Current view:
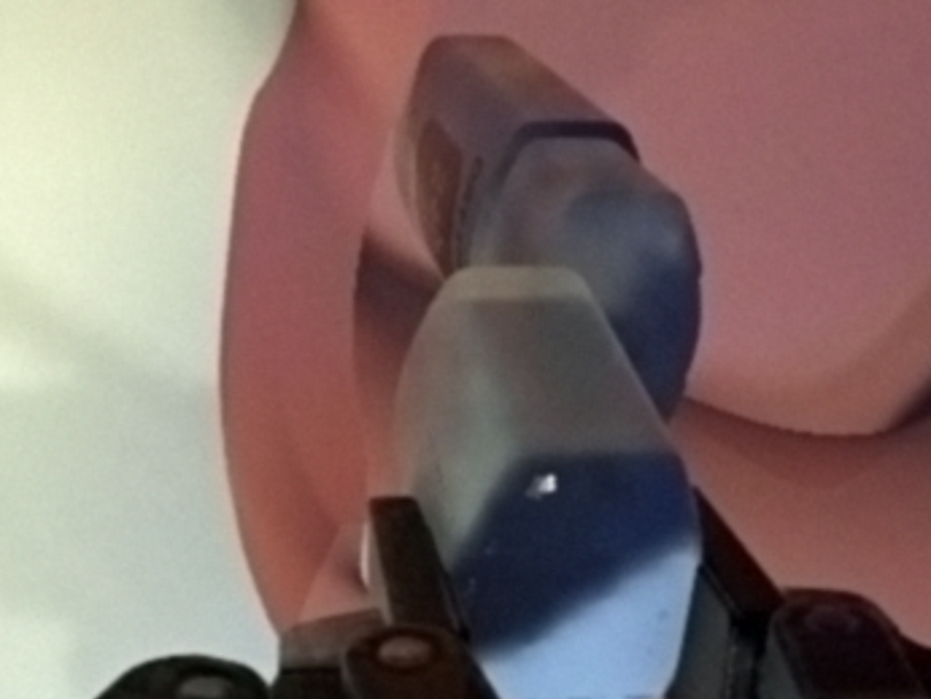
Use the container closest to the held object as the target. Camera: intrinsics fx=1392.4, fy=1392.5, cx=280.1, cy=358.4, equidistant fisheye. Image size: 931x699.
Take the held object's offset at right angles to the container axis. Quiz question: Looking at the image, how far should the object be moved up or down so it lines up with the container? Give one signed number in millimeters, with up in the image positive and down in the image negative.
+10.9 mm
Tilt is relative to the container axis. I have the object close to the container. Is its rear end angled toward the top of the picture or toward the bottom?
Bottom
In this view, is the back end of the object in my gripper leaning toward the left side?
Yes
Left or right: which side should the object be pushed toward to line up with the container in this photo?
right
